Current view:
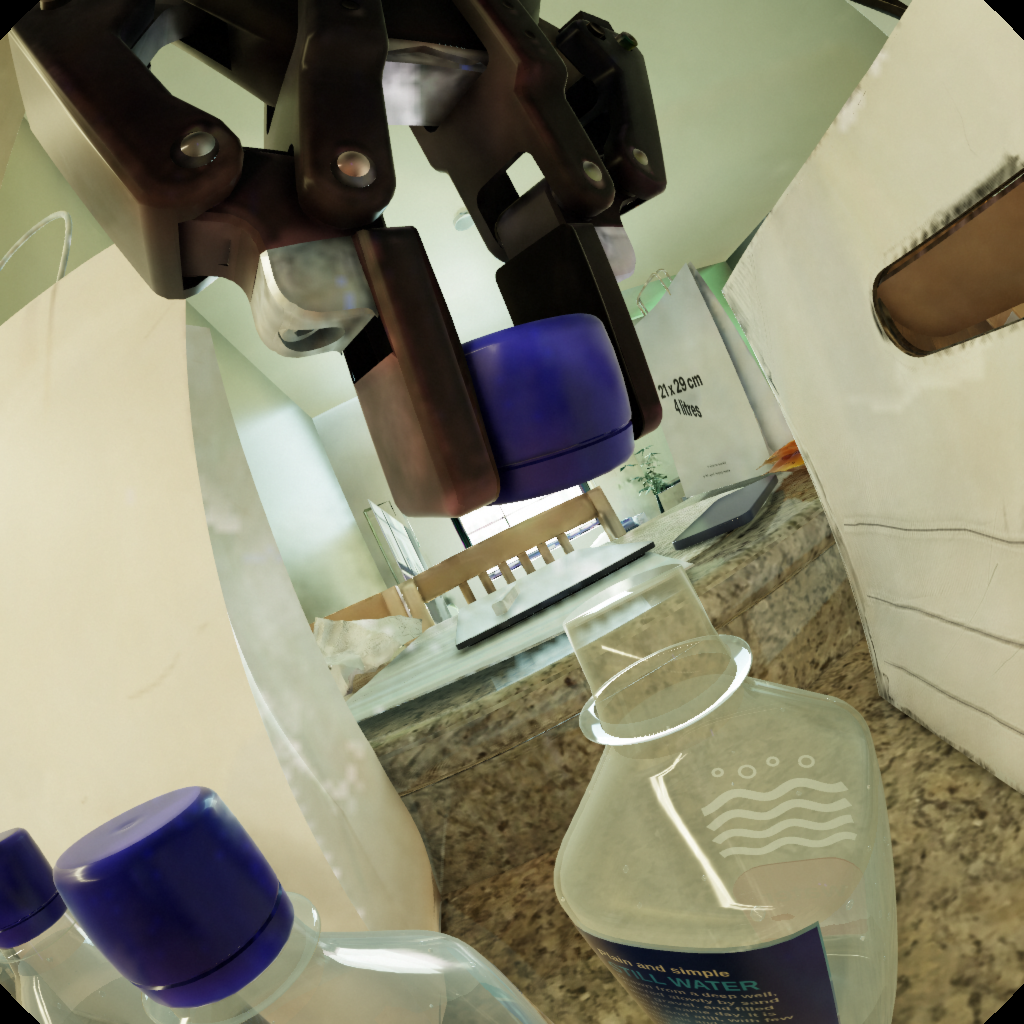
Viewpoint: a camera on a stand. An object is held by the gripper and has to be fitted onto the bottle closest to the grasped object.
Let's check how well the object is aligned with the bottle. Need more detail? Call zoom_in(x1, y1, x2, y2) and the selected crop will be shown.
zoom_in(280, 150, 870, 740)
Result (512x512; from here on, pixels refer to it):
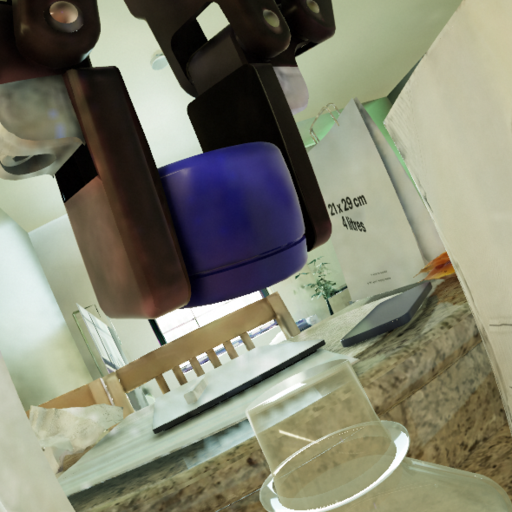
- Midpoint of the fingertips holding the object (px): [228, 279]
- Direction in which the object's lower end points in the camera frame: [0.29, 0.92, 0.25]
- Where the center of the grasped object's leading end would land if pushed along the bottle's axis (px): [289, 397]
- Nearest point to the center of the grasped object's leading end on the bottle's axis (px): [242, 278]
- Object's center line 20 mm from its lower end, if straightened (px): [182, 186]

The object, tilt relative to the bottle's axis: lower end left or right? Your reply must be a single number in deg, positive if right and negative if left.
-11

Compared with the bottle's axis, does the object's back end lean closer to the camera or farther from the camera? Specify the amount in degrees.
Closer, 16°

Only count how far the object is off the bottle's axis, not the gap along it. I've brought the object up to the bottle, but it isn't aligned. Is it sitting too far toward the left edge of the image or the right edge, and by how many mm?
The left edge, 2 mm

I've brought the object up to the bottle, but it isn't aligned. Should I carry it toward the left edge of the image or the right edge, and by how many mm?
The right edge, 2 mm

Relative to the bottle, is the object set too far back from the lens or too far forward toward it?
Too far forward toward the lens, 6 mm.
